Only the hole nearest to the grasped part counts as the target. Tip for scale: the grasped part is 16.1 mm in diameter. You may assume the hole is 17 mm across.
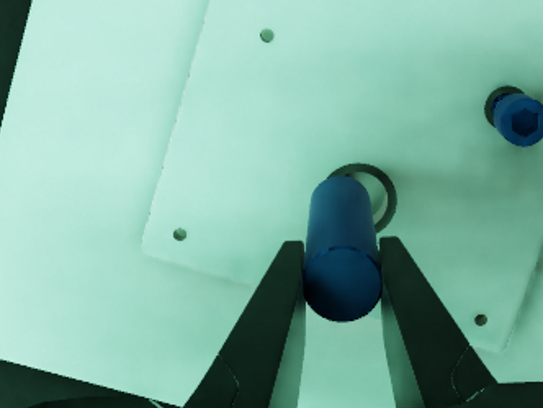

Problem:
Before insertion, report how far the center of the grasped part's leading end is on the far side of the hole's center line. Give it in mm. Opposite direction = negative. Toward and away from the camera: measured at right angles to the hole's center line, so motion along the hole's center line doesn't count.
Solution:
-3.7
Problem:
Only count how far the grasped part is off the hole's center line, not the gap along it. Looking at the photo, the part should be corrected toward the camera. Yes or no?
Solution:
No
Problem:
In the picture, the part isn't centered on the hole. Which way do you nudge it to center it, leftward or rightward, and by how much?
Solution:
Rightward, 4.8 mm
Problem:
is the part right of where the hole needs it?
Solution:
no
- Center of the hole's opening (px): (357, 201)
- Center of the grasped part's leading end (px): (340, 204)
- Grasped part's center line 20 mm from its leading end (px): (341, 231)
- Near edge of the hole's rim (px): (354, 171)
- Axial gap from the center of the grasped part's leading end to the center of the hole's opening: 11.9 mm
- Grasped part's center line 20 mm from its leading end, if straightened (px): (342, 231)
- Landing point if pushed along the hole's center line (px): (339, 191)
